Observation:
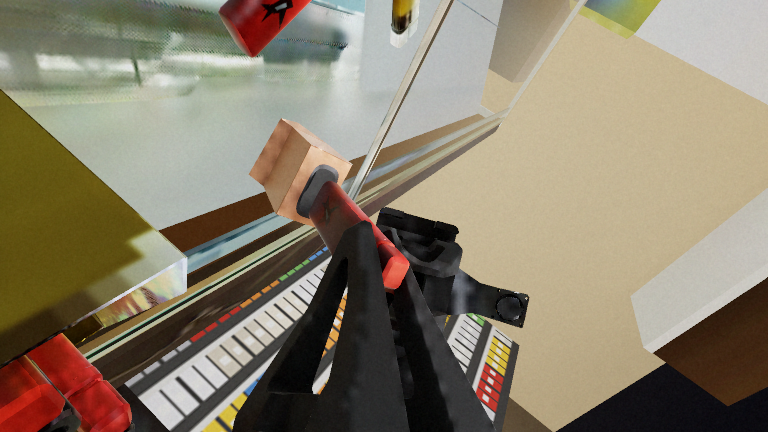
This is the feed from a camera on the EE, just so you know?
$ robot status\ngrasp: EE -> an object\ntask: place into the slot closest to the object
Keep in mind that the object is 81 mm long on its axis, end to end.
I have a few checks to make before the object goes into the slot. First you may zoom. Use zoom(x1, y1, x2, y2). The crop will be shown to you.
zoom(280, 140, 380, 240)
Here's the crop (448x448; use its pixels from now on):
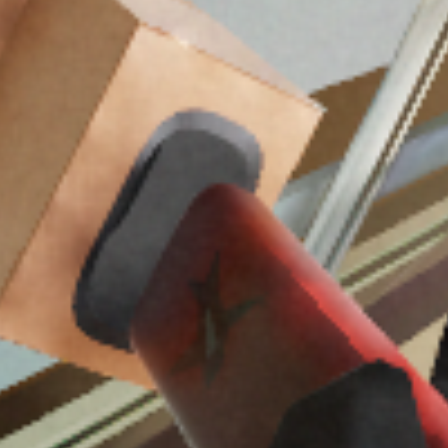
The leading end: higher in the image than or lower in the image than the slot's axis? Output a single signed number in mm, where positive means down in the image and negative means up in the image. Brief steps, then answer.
Leading end at [193, 269], slot at [168, 234]
Gap along the axis ≈ 1.9 mm
Pushed straight in, it lands at [188, 262]
Its miss has a component of 32.1 px down in the image
Scale that way ≈ 7.81 px/mm
Offset = 32.1 / 7.81 = 4.1 mm
Answer: 4.1
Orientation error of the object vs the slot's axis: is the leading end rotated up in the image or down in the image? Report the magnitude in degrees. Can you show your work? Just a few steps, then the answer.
Leading end at [193, 269]
30 mm back along its center line: [275, 380]
If it were straight, that would be at [277, 379]
The difference has a component of 1.3 px down in the image
At about 8.6 px/mm, that's 1.3 / 8.6 = 0.2 mm
Its tail end leans asin(0.2 / 30) = 0° that way
Answer: 0°
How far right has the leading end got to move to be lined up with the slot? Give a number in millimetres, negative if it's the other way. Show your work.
Leading end at [193, 269], slot at [168, 234]
Gap along the axis ≈ 1.9 mm
Pushed straight in, it lands at [188, 262]
Its miss has a component of 17.4 px right
Scale that way ≈ 8.39 px/mm
Offset = 17.4 / 8.39 = 2.1 mm
Answer: -2.1
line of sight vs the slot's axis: 26°
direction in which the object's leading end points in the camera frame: [-0.42, -0.42, 0.81]
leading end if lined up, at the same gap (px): [172, 240]
